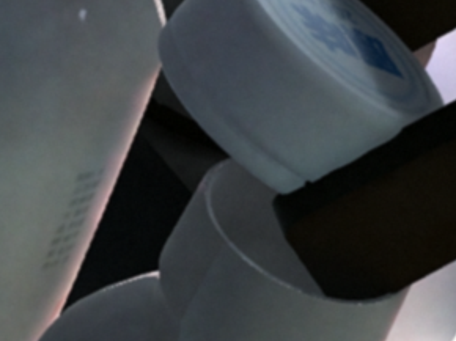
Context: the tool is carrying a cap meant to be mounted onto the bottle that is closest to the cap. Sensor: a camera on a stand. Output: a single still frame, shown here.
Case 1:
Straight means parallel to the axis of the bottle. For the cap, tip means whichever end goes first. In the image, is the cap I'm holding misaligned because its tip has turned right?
No

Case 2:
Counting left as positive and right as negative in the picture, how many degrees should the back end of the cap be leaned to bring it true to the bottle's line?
13°

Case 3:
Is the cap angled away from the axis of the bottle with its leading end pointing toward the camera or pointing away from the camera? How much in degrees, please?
7° toward

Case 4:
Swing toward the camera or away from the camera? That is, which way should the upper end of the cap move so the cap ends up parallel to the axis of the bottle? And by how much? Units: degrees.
7° toward

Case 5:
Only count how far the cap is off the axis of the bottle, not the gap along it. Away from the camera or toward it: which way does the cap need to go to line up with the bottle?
toward

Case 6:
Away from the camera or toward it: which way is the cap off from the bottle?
away

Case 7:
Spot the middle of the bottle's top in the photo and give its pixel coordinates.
(310, 227)

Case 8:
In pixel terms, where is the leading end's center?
(270, 120)

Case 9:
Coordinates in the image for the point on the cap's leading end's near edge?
(246, 170)

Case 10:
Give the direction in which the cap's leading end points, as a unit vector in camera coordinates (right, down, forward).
[-0.64, 0.68, 0.36]

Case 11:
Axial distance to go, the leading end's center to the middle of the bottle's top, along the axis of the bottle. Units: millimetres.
8 mm

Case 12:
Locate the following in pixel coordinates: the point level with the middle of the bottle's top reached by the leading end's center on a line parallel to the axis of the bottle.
(248, 166)
